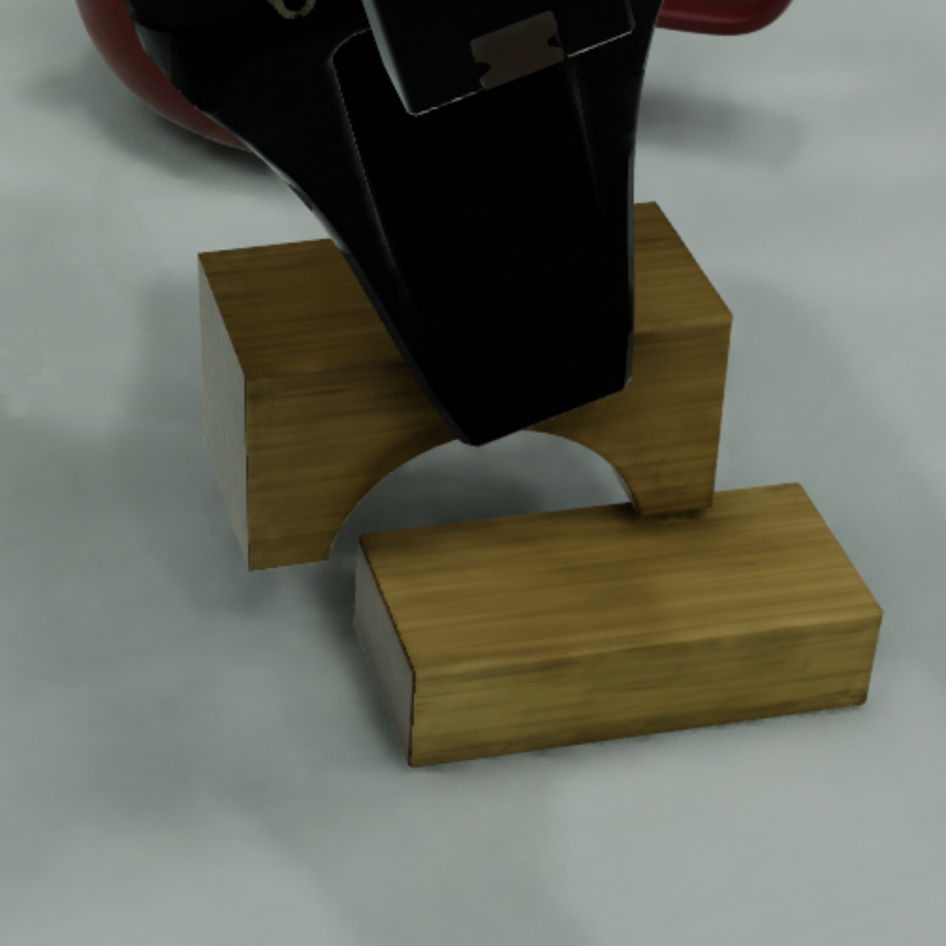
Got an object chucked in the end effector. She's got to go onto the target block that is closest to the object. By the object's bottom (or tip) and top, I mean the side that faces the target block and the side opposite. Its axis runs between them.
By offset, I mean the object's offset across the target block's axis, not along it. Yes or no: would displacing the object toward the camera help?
Yes

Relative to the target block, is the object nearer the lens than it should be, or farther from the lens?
Farther

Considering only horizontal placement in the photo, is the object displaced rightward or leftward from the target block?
It's displaced leftward.

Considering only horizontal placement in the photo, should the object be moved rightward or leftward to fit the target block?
It should be moved rightward.
